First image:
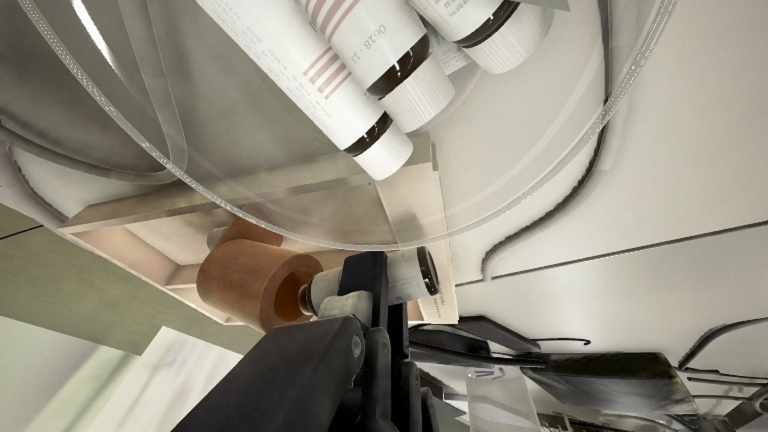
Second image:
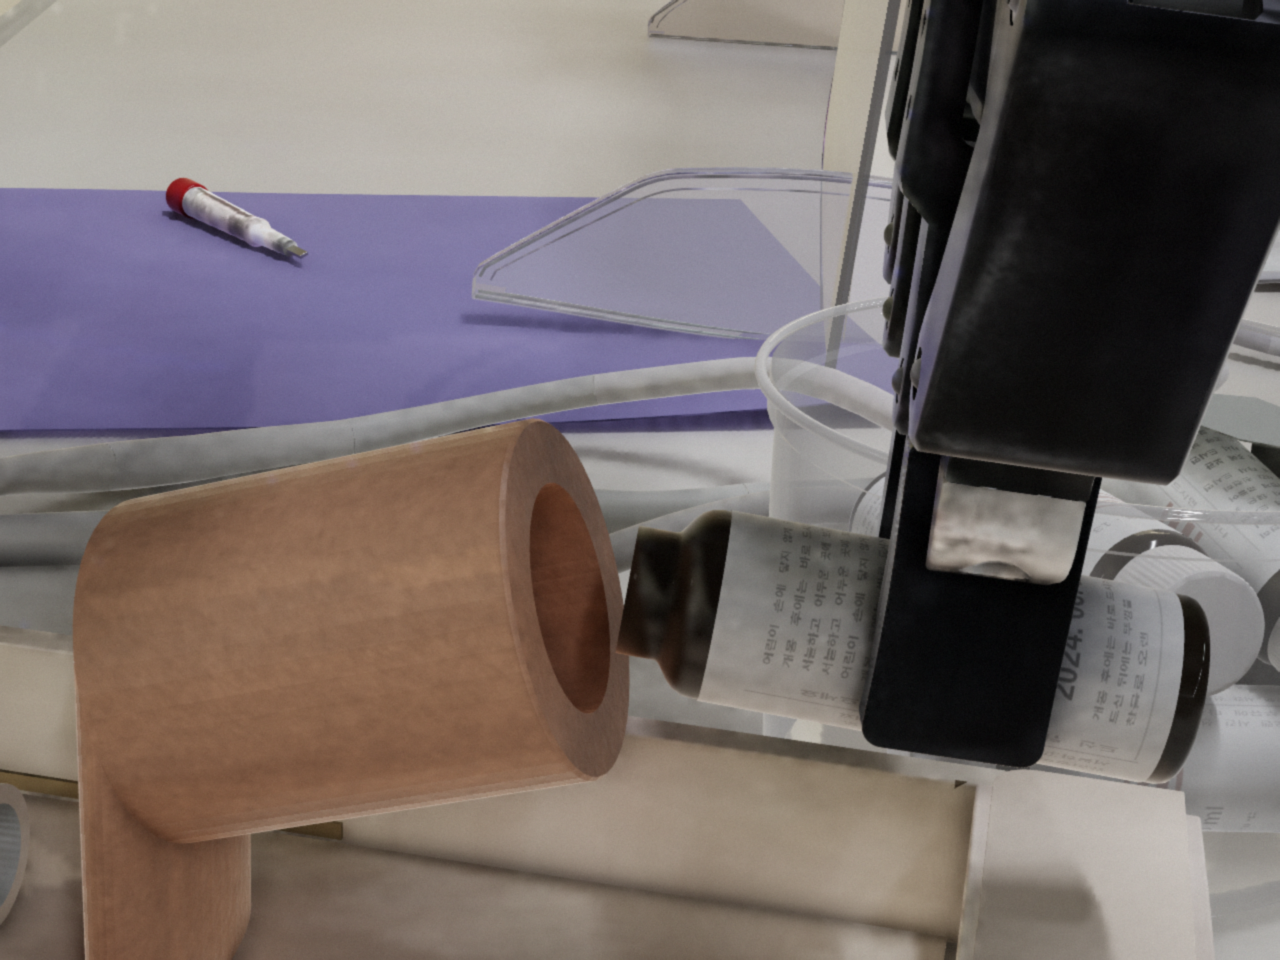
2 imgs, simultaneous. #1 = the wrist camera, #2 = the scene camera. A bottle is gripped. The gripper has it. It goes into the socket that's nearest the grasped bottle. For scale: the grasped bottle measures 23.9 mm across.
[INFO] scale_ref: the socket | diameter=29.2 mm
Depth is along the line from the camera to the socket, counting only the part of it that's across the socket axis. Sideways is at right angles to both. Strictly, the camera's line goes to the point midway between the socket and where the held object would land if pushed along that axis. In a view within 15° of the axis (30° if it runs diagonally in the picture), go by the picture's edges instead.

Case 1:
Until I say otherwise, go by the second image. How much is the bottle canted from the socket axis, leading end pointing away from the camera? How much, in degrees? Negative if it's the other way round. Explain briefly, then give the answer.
If it were straight, the bottle would be seen about 74° from end-on
It's seen about 90° from end-on
Its tail end leans 90 - 74 = 16° further from the camera, so its leading end points nearer to the camera
So: -16
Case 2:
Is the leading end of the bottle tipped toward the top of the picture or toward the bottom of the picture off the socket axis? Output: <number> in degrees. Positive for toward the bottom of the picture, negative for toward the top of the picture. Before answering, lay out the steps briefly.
Leading end at x=627, y=589
50 mm back along its center line: x=1025, y=662
If it were straight, that would be at x=1029, y=517
The difference has a component of 145.6 px toward the bottom of the picture
At about 8.32 px/mm, that's 145.6 / 8.32 = 17.5 mm
Its tail end leans asin(17.5 / 50) = 20° that way, so its leading end points toward the top of the picture
So: -20
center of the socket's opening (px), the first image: x=296, y=294
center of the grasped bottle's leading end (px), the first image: x=307, y=299
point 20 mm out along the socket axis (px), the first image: x=324, y=304
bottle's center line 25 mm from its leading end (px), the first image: x=348, y=289
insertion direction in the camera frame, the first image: [-0.88, -0.10, 0.47]
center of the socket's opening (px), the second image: x=571, y=597
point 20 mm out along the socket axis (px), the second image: x=724, y=570
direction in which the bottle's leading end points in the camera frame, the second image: [-0.98, -0.18, 0.01]
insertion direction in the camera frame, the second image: [-0.95, 0.18, 0.26]
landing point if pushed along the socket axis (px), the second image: x=569, y=599
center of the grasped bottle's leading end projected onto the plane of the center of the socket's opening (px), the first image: x=297, y=295
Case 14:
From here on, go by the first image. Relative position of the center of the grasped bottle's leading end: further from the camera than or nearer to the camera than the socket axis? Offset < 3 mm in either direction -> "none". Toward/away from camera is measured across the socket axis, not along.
none
